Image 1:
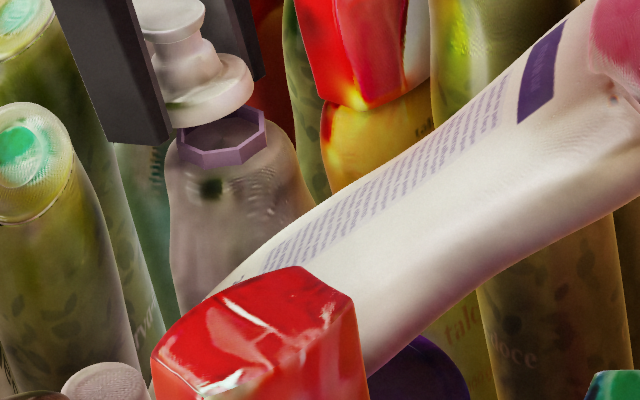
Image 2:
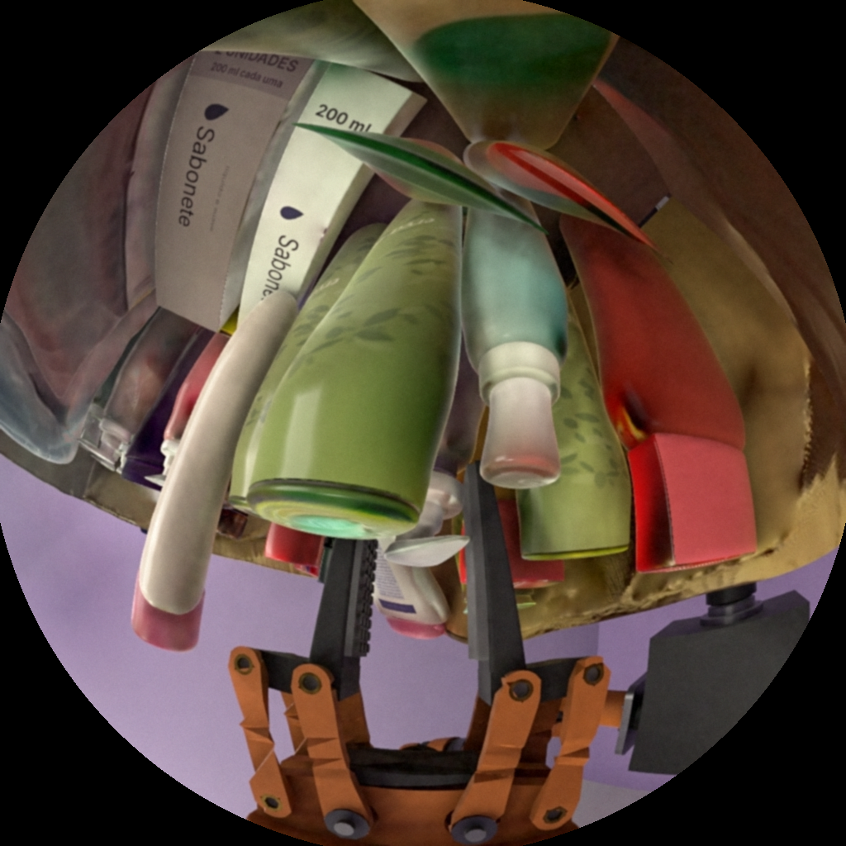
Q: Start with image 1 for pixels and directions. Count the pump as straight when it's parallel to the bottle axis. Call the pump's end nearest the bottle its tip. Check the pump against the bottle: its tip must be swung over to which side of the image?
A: Left
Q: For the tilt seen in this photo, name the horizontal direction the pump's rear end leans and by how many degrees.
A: Left, 6°
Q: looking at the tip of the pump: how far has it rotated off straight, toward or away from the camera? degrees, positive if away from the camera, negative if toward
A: -6°
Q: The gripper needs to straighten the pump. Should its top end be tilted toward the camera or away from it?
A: toward
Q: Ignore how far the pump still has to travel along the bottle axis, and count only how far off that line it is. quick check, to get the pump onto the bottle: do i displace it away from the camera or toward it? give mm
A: toward the camera, 5 mm
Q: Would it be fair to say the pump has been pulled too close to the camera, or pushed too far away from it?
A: pushed
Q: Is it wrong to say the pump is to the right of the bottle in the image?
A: Yes
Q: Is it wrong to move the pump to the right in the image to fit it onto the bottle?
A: No
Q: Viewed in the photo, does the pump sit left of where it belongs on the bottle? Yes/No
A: Yes
